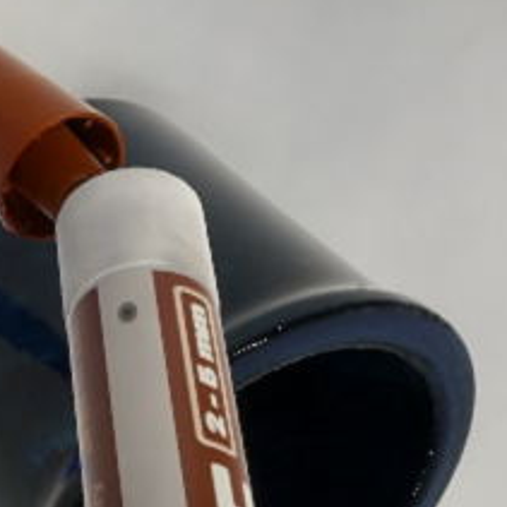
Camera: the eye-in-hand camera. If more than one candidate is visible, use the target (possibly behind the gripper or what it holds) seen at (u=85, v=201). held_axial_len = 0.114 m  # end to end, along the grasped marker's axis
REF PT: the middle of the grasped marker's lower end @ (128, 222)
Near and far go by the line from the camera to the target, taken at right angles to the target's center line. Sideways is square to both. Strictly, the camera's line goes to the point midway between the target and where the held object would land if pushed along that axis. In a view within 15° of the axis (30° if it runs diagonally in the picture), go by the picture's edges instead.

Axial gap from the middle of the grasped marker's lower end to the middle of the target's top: 6.8 mm
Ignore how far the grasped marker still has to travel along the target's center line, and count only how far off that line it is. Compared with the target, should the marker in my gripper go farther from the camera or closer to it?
It should go closer to the camera.
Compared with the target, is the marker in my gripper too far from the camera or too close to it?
It's too far from the camera.
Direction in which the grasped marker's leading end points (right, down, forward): [-0.01, -0.77, 0.63]
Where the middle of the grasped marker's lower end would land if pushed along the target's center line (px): (98, 193)
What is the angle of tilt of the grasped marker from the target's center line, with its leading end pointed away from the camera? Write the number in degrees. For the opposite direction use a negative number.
12
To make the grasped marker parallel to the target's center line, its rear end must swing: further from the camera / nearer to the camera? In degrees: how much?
12° further
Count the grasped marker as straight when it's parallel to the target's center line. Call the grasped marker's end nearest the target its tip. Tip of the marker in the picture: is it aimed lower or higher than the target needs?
higher
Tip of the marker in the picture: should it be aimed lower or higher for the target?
lower
